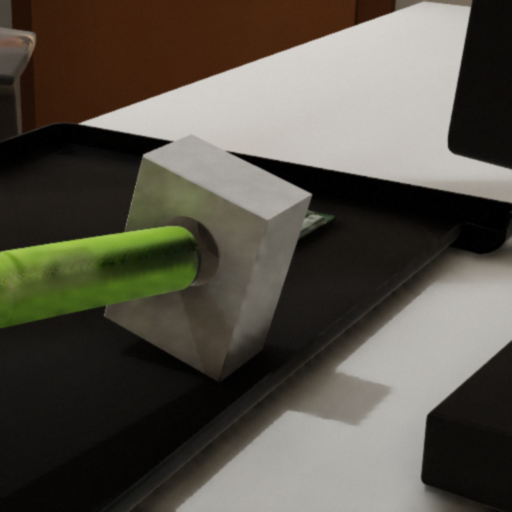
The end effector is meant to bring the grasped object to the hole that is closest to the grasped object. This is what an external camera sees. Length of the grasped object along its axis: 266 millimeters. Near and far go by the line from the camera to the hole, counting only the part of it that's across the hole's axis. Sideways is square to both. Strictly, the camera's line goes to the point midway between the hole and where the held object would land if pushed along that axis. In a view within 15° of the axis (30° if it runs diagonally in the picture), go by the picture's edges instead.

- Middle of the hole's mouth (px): [187, 251]
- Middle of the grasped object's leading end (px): [180, 256]
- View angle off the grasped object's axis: 43 deg
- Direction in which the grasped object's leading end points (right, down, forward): [0.63, -0.12, 0.77]
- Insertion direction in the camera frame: [0.48, -0.30, 0.82]
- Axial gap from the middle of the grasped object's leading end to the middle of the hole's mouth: 3 mm
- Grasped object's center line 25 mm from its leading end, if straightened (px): [132, 284]
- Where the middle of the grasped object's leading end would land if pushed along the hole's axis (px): [185, 254]
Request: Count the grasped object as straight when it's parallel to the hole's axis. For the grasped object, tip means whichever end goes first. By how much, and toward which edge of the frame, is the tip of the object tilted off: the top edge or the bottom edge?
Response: 13° toward the bottom edge
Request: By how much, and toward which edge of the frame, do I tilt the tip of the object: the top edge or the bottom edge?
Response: 13° toward the top edge
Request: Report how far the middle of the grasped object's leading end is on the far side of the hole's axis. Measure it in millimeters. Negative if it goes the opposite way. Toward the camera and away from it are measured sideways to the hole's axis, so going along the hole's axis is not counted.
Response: 1
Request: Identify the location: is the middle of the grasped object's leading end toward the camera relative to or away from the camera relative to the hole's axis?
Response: Away
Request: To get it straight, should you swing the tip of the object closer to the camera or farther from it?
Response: farther
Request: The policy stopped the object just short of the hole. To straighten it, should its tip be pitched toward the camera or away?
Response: Its tip should be pitched away from the camera.
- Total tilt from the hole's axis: 14 deg
